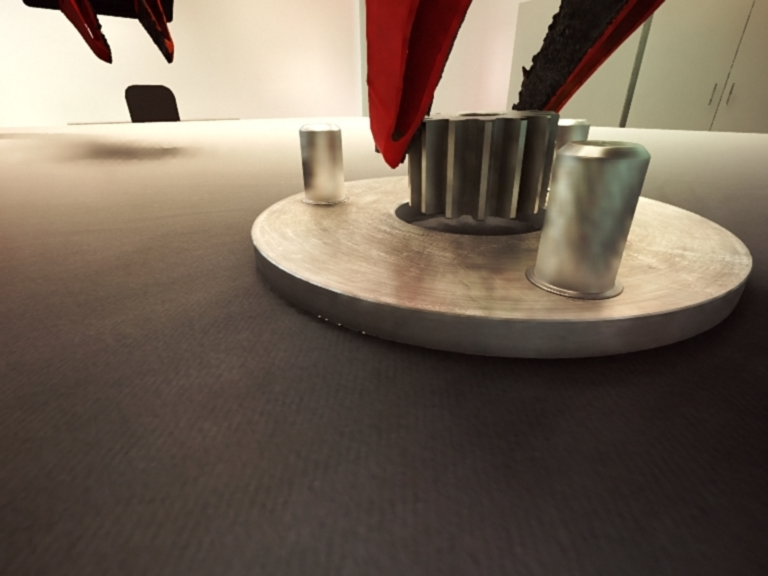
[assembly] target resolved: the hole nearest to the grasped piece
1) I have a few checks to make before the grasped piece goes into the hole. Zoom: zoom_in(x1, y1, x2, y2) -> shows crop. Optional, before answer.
zoom_in(380, 20, 660, 300)
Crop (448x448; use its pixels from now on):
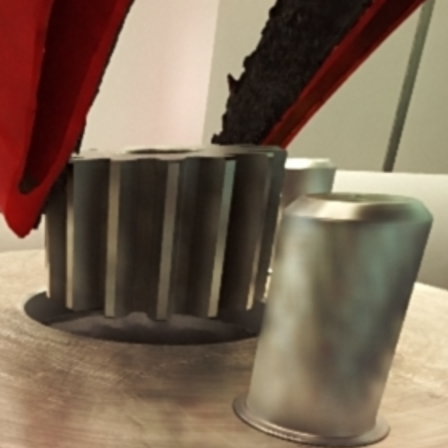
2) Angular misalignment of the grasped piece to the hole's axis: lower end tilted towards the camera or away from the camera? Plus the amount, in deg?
2° away
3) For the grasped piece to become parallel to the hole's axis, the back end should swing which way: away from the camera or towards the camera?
away
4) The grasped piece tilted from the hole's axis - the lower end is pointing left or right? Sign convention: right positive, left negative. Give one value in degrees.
+1
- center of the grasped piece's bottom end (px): (150, 289)
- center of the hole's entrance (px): (147, 305)
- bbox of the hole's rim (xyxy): [24, 278, 281, 344]
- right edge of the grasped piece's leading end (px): (263, 292)
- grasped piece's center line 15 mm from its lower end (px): (156, 211)
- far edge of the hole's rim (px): (150, 278)
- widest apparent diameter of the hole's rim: 258 px
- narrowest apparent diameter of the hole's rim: 65 px
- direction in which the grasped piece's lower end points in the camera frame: [0.04, 0.89, 0.46]
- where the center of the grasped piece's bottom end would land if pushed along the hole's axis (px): (149, 305)
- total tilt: 2°
